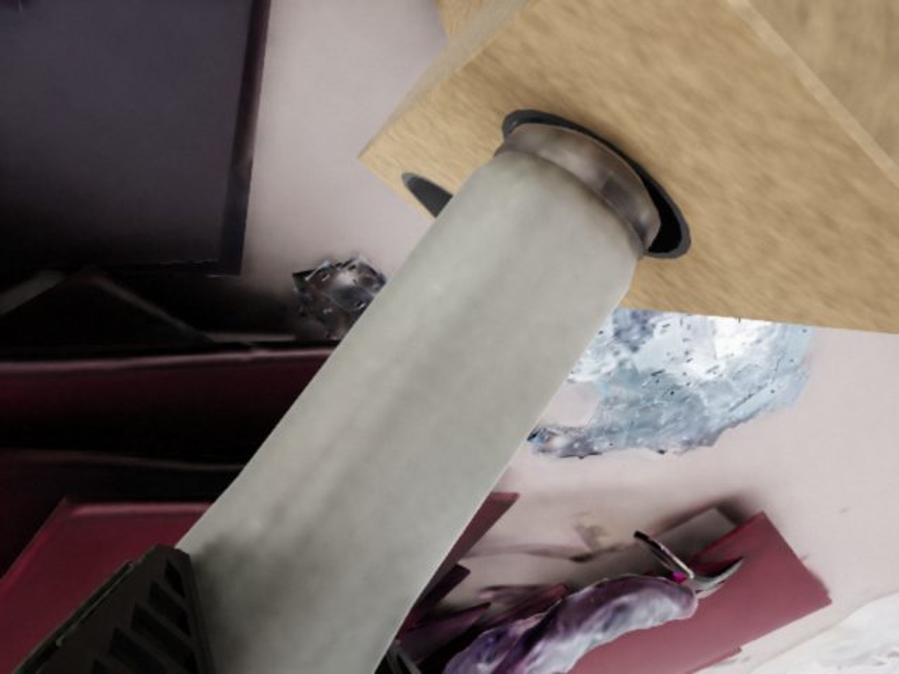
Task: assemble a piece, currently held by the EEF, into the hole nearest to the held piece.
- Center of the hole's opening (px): (592, 188)
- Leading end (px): (594, 169)
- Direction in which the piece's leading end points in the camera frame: [0.59, -0.80, 0.10]
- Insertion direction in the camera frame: [0.60, -0.79, 0.10]
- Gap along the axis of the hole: 0.001 m
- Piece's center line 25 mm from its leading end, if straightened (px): (481, 319)
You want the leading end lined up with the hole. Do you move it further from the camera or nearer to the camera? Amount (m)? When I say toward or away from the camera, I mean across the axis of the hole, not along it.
Further, 0.009 m
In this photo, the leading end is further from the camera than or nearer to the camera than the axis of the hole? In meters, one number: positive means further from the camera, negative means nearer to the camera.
-0.009
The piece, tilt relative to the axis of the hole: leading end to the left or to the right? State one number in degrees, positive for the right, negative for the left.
-1
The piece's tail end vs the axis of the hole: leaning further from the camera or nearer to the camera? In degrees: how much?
0°
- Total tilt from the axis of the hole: 1°
